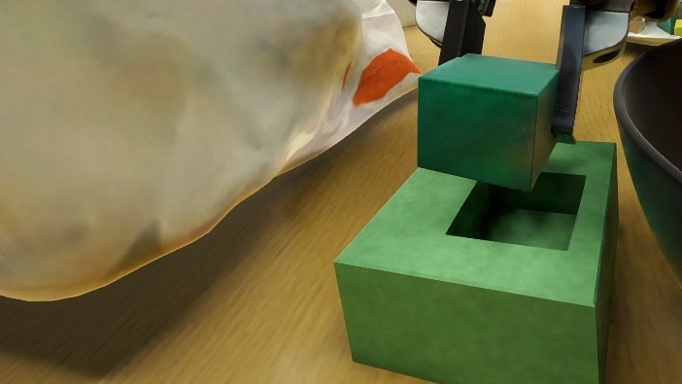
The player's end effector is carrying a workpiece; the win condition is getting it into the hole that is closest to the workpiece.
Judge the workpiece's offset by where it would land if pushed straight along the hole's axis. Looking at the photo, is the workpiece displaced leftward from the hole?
Yes

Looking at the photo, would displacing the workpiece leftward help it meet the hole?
No

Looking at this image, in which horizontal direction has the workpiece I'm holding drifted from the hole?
To the left.

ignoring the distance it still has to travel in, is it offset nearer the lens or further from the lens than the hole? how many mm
nearer the lens, 2 mm

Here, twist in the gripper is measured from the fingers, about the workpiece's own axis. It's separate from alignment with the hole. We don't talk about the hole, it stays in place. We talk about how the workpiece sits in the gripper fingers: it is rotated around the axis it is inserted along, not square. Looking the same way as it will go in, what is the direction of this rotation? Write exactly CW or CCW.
CW

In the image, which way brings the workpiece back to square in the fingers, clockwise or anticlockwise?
anticlockwise

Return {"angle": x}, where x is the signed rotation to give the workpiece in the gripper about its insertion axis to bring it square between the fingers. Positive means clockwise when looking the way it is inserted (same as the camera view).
{"angle": -3}

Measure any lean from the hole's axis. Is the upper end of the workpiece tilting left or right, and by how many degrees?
Right, 9 degrees

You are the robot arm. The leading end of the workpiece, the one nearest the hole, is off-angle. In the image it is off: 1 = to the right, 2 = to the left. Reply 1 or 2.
2

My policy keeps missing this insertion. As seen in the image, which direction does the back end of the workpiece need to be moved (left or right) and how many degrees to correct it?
Left, 9 degrees

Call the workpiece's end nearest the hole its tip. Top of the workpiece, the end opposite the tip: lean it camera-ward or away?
Camera-ward

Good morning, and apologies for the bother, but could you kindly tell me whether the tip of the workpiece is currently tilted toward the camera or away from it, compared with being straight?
Toward
